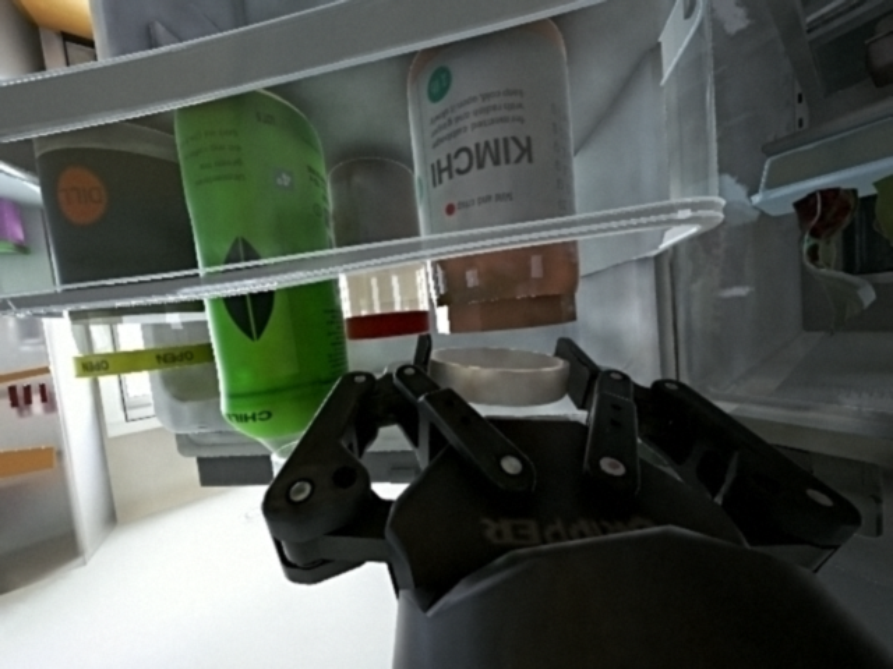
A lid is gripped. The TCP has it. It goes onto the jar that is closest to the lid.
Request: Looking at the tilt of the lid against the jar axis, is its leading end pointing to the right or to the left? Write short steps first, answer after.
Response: Leading end at (494, 356)
10 mm back along its center line: (494, 374)
If it were straight, that would be at (496, 374)
The difference has a component of 2.6 px to the left
At about 1.88 px/mm, that's 2.6 / 1.88 = 1.4 mm
Its tail end leans asin(1.4 / 10) = 8° that way, so its leading end points to the right
Answer: right

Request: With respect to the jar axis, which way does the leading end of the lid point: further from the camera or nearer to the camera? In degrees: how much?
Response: 1° nearer
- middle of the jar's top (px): (504, 326)
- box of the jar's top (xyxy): [438, 319, 575, 333]
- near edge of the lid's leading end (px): (494, 370)
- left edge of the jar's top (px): (439, 332)
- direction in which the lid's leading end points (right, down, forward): [0.03, -1.00, -0.09]
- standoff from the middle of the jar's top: 15.9 mm
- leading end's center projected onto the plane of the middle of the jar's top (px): (492, 326)
